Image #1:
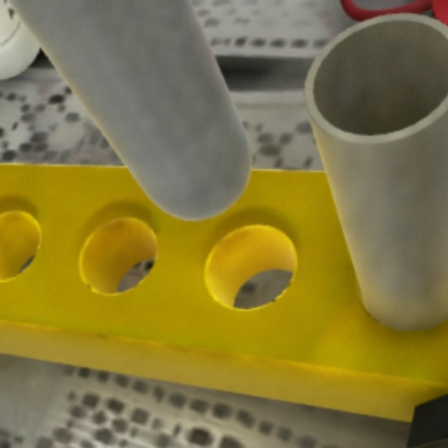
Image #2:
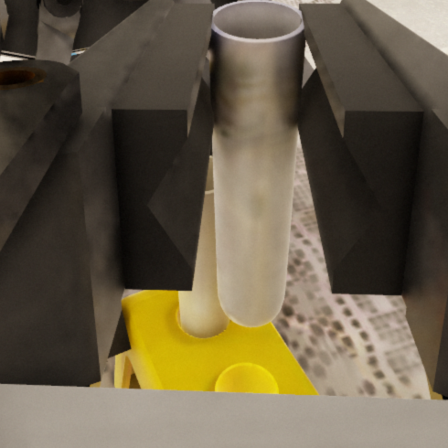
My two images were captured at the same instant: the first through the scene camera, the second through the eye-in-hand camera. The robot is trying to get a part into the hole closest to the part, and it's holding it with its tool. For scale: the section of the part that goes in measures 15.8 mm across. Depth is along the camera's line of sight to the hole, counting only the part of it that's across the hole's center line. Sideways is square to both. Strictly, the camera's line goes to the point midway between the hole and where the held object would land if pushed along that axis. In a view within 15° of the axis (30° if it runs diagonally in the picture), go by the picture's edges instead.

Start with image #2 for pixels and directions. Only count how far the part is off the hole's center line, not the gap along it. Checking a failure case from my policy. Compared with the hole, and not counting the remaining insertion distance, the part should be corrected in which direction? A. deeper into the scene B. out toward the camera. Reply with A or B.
B
